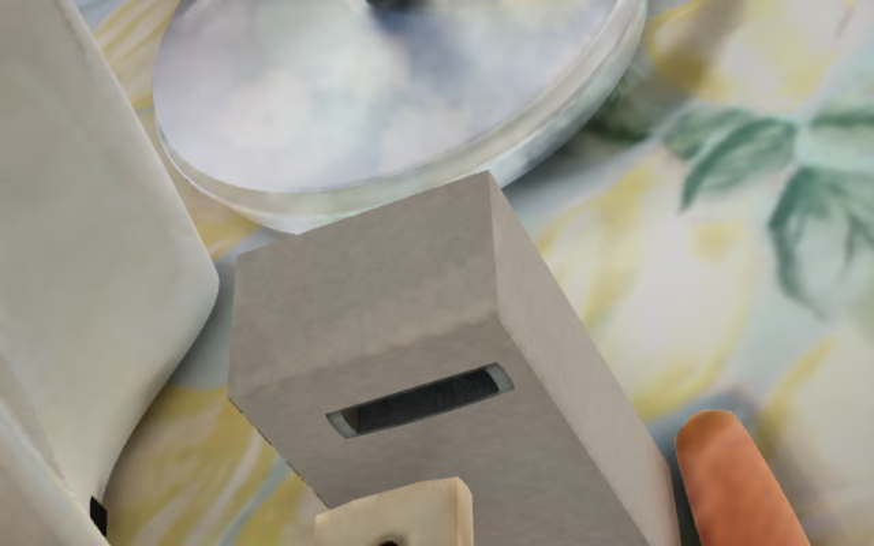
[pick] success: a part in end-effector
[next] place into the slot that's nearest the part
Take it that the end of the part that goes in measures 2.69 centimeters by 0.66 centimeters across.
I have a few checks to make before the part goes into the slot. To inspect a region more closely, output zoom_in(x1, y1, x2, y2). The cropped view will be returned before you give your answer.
zoom_in(240, 226, 560, 546)
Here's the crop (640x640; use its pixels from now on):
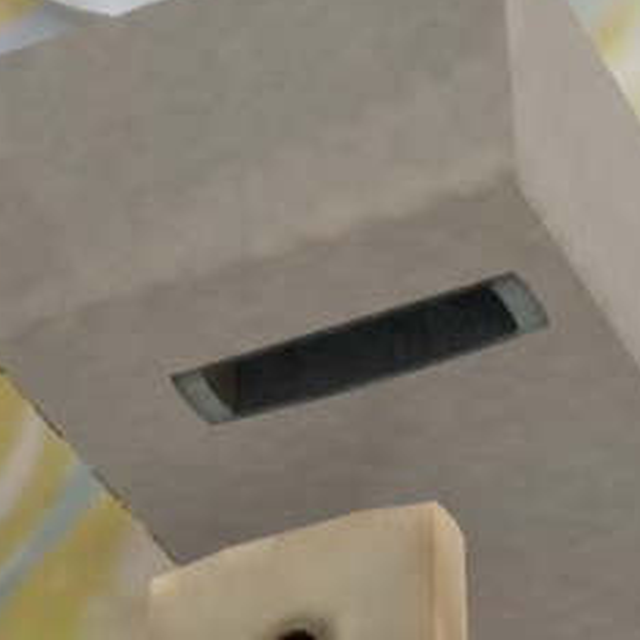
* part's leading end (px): (305, 544)
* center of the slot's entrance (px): (360, 353)
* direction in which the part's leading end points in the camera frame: [0.00, -0.72, 0.69]
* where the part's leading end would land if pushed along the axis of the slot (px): (302, 349)

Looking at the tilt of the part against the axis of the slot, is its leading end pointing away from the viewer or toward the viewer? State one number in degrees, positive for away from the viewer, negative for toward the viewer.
2

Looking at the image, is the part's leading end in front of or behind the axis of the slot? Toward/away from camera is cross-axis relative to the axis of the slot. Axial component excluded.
in front

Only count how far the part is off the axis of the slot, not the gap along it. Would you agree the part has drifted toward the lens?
Yes
